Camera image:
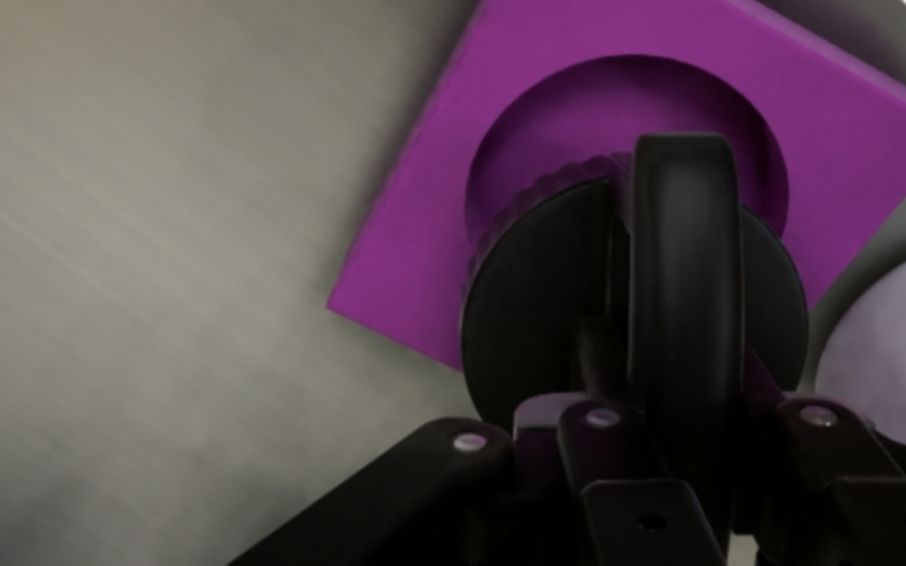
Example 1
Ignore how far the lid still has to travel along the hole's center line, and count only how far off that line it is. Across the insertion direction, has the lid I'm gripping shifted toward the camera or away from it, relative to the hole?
It has shifted away from the camera.

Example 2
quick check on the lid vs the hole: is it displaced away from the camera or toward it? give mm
away from the camera, 18 mm

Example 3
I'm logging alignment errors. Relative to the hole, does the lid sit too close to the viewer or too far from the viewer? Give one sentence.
It sits too far from the viewer.

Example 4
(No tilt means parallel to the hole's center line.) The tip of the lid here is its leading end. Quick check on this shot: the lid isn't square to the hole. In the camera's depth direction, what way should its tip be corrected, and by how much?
Toward the camera, 12°

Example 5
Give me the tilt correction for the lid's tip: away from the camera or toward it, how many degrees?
Toward the camera, 12°

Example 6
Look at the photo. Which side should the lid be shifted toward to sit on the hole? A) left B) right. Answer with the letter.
B

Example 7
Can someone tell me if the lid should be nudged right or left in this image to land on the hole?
It should be nudged right.

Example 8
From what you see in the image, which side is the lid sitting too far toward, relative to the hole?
The left

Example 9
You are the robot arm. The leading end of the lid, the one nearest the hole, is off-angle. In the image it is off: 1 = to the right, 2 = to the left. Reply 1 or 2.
2

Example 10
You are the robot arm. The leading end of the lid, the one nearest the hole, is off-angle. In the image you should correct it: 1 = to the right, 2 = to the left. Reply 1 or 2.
1

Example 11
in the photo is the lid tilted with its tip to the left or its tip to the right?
left
